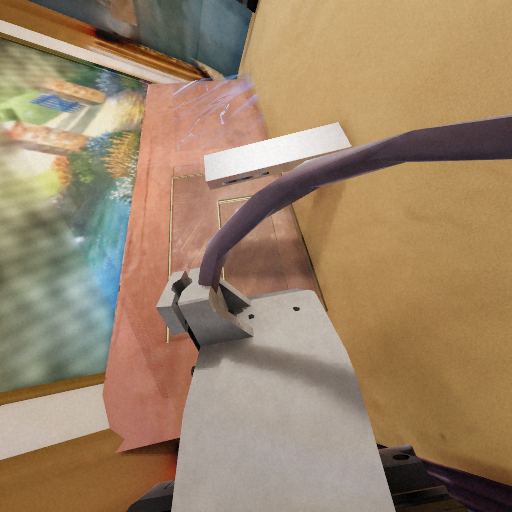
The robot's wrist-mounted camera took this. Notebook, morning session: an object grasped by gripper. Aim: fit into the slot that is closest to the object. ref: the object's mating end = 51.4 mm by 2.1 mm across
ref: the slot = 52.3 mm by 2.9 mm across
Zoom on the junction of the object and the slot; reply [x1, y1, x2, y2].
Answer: [150, 150, 310, 310]
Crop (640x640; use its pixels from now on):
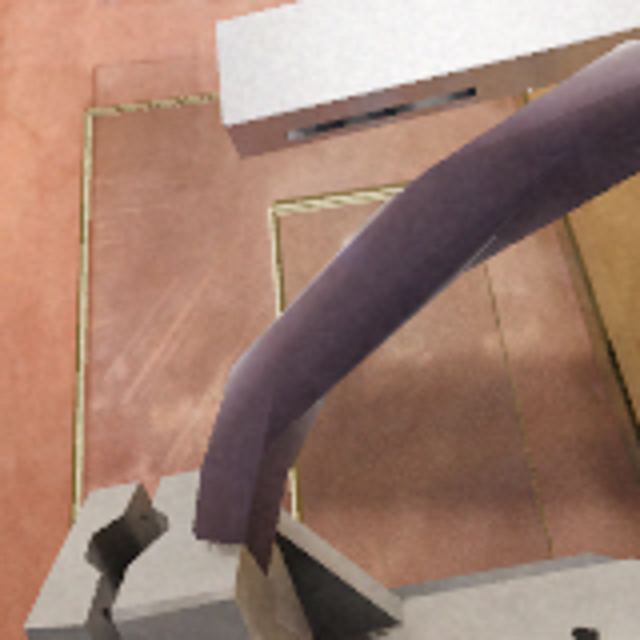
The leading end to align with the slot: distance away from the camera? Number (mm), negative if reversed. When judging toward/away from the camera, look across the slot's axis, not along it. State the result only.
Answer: -1.8
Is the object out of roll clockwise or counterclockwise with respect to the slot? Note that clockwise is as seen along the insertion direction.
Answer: clockwise
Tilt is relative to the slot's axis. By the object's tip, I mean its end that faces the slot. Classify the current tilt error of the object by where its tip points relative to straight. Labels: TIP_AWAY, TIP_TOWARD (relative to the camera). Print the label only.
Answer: TIP_TOWARD
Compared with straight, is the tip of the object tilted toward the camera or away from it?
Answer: The tip is tilted 2° toward the camera.
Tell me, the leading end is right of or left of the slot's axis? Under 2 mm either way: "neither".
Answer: left
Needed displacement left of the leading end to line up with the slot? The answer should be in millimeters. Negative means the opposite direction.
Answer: -6.6
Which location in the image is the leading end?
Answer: [368, 187]
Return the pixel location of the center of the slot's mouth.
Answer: [380, 114]
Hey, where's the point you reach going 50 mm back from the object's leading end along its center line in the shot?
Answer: [394, 358]
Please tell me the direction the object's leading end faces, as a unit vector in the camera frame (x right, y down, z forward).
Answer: [-0.15, -0.92, 0.37]
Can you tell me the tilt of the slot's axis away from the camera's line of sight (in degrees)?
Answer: 43°
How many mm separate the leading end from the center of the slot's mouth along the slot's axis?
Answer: 22.4 mm
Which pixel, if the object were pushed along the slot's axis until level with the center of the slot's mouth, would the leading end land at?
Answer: [357, 123]
